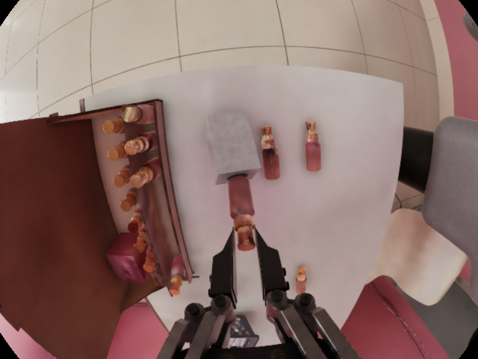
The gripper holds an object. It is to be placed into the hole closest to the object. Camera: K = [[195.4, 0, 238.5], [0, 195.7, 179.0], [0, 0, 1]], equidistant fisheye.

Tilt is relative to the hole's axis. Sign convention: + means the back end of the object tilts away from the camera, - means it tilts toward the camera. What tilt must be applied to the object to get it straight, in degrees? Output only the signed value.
+27
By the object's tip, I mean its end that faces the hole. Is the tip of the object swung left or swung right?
It's swung right.
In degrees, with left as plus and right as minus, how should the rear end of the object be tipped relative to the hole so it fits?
-4°
